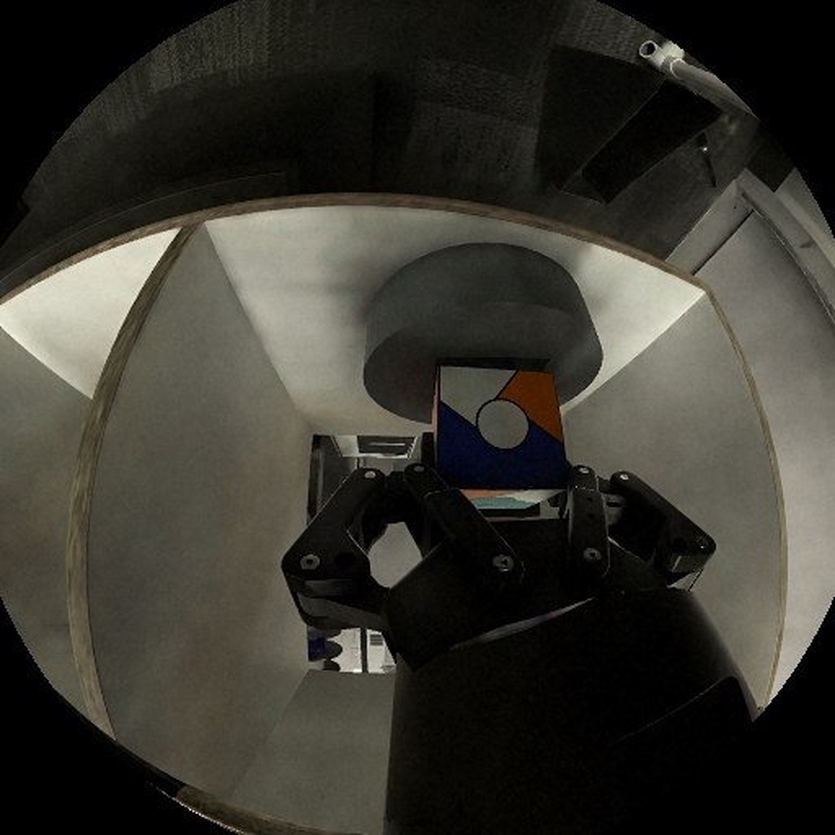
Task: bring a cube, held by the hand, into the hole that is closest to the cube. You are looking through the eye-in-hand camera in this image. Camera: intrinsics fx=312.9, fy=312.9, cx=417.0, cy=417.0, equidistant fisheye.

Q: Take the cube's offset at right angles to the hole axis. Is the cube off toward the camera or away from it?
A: toward

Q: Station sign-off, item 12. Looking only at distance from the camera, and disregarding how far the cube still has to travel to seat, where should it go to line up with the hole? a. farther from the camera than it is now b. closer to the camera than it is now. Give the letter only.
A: a

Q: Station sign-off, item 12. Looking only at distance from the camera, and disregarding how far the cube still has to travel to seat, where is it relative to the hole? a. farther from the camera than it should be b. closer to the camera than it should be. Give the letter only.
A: b

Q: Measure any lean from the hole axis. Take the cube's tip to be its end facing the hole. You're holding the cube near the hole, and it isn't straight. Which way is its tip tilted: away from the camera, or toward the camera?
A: away

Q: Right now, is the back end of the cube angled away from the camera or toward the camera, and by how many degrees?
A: Toward the camera, 2.9 degrees

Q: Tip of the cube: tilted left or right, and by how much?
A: Right by 2.8°
